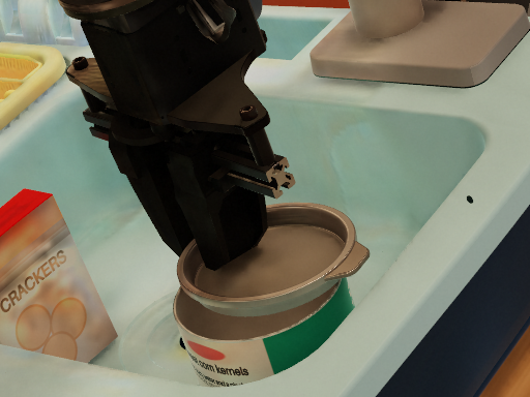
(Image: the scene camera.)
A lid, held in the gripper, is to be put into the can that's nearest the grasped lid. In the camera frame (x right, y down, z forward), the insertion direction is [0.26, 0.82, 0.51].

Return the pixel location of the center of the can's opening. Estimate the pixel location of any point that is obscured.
(257, 286)

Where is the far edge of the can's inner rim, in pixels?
(243, 243)

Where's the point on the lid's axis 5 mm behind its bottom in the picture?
(267, 259)

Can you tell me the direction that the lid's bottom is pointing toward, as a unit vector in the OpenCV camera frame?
[0.23, 0.85, 0.47]

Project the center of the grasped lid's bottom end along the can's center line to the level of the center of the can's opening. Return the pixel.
(275, 283)

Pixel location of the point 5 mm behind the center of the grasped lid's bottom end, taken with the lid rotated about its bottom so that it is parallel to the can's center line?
(267, 259)

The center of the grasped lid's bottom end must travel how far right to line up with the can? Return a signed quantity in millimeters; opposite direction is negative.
-6.2

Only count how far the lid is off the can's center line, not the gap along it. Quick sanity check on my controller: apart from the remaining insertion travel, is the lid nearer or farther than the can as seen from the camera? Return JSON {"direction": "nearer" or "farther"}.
{"direction": "nearer"}

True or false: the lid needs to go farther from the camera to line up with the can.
True

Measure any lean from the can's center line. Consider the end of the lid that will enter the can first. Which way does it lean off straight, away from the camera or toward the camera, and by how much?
Toward the camera, 3°
